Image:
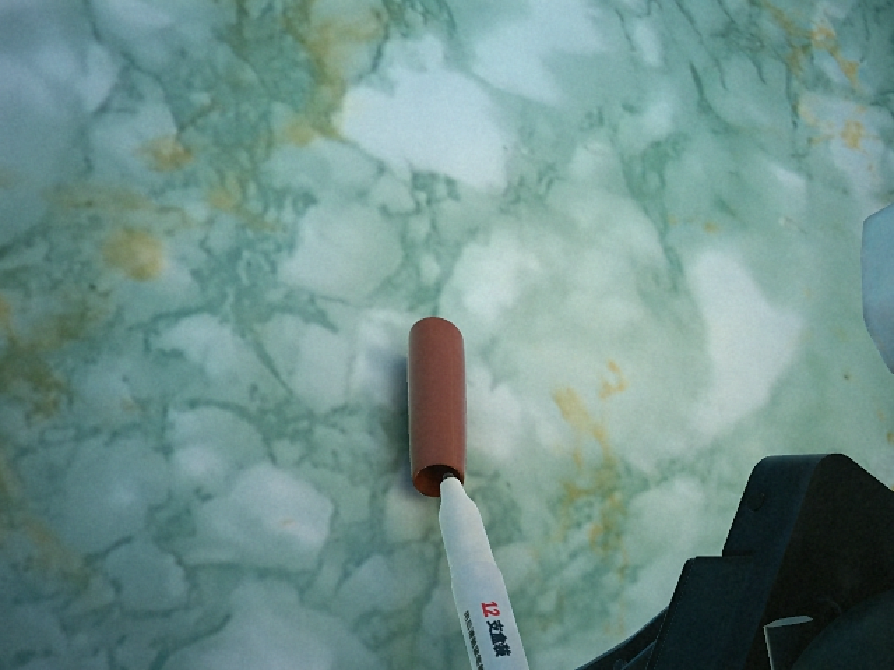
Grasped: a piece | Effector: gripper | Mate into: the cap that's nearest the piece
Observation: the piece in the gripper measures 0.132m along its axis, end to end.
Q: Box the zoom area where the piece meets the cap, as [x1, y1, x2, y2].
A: [380, 330, 620, 570]
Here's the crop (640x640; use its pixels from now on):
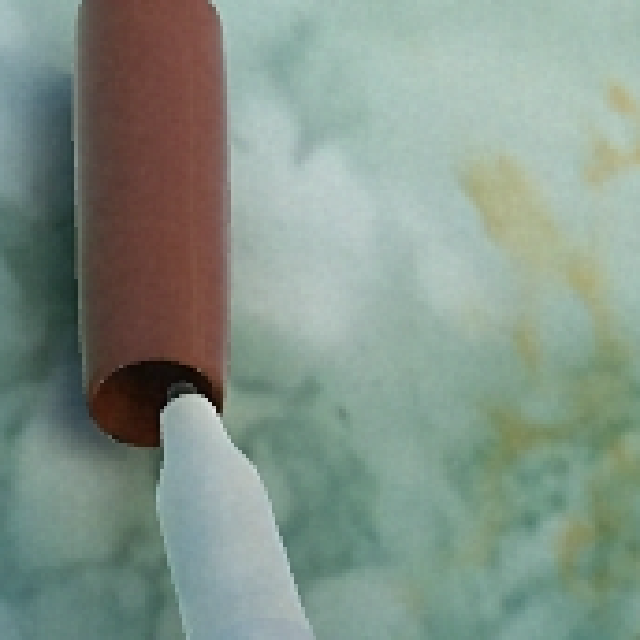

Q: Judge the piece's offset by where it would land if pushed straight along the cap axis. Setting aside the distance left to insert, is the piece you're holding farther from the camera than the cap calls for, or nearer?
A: Nearer

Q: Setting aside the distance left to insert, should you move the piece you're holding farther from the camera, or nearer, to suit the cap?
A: Farther

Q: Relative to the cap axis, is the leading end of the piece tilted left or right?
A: Left

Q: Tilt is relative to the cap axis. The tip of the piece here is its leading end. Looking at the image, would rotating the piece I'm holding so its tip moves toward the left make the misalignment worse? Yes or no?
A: Yes

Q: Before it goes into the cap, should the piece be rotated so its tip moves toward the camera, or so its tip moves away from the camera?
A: It should be rotated so its tip moves toward the camera.

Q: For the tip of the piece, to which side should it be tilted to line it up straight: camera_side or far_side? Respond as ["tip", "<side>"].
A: ["tip", "camera_side"]

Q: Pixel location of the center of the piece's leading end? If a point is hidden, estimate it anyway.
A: [179, 386]

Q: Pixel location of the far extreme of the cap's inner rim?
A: [156, 445]

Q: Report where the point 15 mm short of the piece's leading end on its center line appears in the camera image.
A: [214, 512]

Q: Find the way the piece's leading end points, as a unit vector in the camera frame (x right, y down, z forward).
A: [-0.17, -0.58, 0.79]

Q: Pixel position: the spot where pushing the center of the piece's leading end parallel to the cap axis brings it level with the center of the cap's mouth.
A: [179, 361]

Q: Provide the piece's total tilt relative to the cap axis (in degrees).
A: 12
